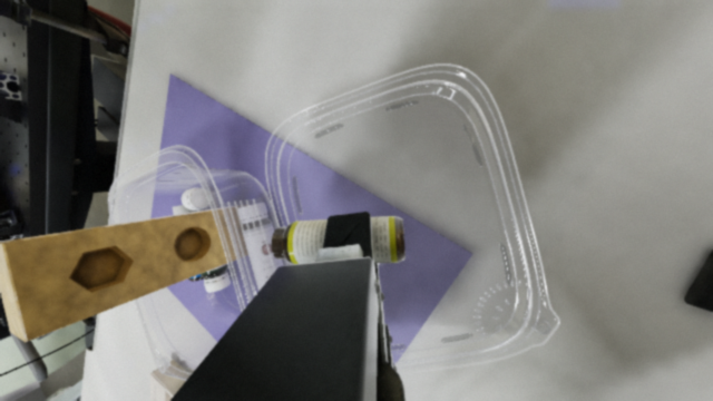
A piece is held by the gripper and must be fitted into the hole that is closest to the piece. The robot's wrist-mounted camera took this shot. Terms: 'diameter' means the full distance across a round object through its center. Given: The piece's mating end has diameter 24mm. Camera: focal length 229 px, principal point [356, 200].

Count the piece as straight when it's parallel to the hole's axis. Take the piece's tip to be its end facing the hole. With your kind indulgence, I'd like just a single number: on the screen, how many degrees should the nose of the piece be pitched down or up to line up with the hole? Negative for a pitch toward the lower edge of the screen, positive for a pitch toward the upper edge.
+2°

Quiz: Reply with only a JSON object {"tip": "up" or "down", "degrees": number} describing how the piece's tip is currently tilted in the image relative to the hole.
{"tip": "down", "degrees": 2}

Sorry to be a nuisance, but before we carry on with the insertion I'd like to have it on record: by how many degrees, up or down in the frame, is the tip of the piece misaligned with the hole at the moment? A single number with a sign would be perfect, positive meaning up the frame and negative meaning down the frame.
-2°

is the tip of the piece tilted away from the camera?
no

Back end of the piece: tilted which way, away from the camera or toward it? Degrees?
Away from the camera, 15°

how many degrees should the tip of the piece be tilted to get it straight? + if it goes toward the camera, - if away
-15°
